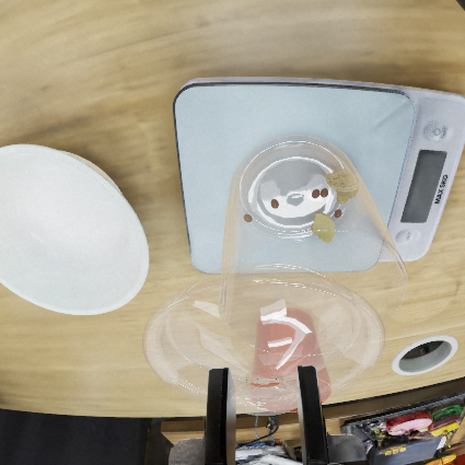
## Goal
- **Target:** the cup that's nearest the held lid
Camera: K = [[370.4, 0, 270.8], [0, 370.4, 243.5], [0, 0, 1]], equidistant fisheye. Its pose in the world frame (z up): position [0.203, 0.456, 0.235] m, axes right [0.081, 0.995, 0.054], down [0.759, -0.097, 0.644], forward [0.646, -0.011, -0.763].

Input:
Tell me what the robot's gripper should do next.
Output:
Shift the held lid 23.6 mm right and 10.5 mm to the far side. Then slide it straight in.
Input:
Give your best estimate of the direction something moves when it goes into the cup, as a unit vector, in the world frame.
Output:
[0.00, 0.00, -1.00]
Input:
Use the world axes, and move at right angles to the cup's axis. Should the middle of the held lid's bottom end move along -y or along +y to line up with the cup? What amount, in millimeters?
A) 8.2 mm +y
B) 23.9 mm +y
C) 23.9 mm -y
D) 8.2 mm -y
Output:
B
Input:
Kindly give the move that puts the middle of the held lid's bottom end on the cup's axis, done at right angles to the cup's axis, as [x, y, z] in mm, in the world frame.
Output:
[9.8, 23.9, 0.0]
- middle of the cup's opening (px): (315, 304)
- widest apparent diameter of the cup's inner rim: 185 px
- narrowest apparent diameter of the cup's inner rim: 120 px
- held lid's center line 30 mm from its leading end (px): (265, 400)
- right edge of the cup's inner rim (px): (404, 292)
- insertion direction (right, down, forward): [-0.05, -0.64, 0.76]
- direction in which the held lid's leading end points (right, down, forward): [-0.04, -0.65, 0.76]
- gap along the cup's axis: 20.4 mm
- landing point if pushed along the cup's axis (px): (261, 295)
